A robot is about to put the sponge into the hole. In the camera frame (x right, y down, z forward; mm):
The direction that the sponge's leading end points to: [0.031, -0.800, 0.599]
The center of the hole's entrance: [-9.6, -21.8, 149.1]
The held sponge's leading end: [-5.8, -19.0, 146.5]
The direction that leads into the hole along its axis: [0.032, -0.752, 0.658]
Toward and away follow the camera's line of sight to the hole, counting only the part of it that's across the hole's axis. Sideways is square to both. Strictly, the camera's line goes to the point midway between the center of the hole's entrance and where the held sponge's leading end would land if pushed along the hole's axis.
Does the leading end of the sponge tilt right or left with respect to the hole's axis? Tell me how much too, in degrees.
1° left
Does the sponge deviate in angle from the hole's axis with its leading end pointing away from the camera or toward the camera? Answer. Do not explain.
toward
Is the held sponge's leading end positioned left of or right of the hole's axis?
right
